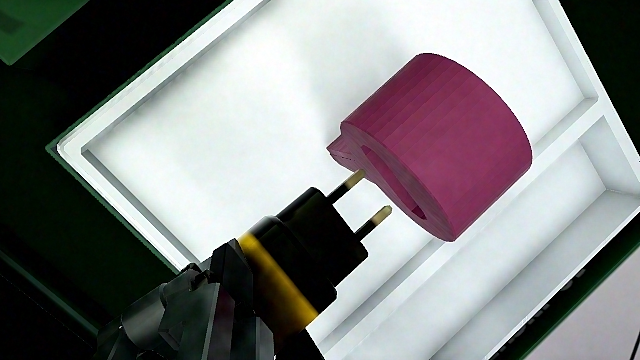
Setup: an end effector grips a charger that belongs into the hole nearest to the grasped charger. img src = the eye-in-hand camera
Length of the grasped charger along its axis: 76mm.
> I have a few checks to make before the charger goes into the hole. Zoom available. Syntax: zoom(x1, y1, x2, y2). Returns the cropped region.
zoom(150, 80, 430, 360)
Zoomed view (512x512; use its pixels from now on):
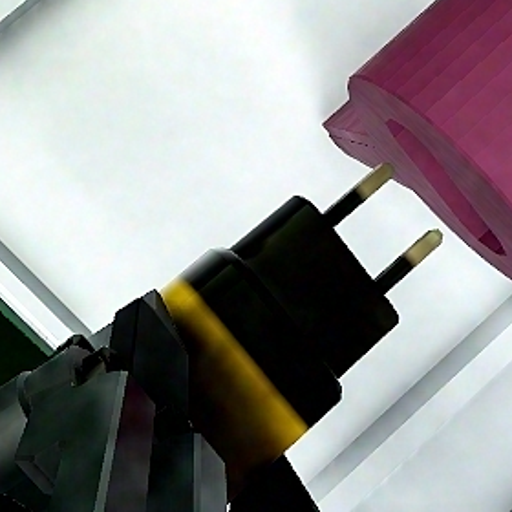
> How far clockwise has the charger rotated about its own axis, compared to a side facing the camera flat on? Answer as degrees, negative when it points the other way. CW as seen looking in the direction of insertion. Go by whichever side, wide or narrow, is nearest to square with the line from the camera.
18
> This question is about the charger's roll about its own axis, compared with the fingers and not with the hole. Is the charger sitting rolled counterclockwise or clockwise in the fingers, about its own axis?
Counterclockwise
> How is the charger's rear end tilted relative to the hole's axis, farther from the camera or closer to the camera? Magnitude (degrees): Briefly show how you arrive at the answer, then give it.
If it were straight, the charger would be seen about 80° from end-on
It's seen about 73° from end-on
Its rear end leans 80 - 73 = 7° closer to the camera, so its leading end points farther from the camera
Answer: 7° closer
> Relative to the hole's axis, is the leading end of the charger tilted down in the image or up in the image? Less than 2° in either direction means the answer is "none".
none
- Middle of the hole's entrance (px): [445, 188]
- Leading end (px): [415, 199]
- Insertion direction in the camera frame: [0.74, -0.67, 0.10]
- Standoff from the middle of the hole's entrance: 6.3 mm
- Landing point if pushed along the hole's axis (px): [437, 179]
